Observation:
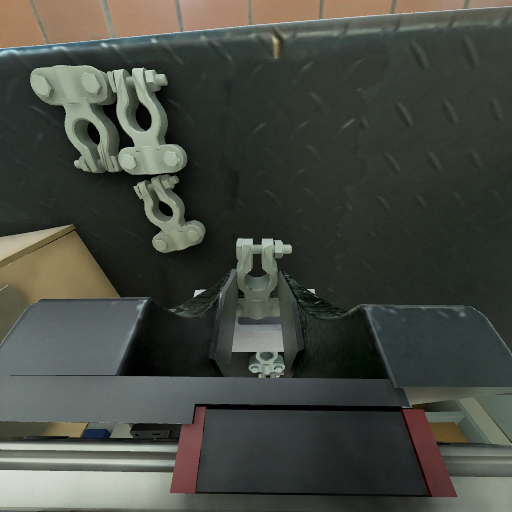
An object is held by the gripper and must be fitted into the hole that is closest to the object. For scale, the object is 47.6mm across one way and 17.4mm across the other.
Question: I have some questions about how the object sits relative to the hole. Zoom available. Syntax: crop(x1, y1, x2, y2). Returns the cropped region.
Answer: crop(180, 200, 350, 370)
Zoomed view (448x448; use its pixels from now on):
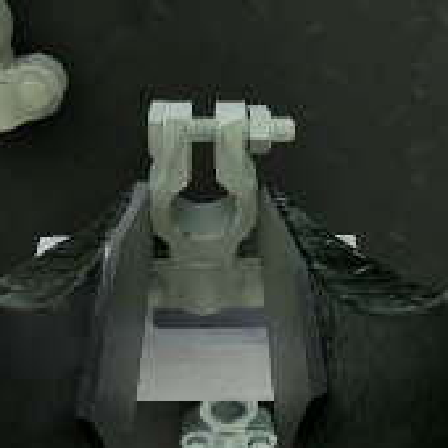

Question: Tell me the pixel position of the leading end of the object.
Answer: (202, 294)

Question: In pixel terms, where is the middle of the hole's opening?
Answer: (227, 299)

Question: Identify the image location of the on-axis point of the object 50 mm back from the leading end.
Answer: (203, 149)

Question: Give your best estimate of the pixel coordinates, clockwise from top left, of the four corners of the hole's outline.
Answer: (148, 273), (304, 272), (313, 327), (144, 328)

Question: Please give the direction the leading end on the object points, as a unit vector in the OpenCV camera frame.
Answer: [0.00, 0.85, 0.53]

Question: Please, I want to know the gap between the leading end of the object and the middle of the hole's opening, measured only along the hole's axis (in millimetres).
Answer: 5 mm

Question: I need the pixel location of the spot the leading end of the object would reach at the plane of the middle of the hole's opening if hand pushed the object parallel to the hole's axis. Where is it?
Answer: (202, 302)

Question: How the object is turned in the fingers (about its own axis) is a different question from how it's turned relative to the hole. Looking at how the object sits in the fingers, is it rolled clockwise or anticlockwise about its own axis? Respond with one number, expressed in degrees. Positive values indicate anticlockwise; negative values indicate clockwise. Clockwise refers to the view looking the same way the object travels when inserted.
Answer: +1

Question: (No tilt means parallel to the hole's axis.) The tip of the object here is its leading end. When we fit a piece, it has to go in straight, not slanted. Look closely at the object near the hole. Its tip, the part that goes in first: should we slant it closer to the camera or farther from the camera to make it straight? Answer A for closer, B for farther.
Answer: B

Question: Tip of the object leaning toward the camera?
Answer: Yes

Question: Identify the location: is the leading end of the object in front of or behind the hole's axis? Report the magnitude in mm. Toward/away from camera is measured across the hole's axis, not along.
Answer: in front, 1 mm

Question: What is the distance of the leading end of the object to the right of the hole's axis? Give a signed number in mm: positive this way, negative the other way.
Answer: -8

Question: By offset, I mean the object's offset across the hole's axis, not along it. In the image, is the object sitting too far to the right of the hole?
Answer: No
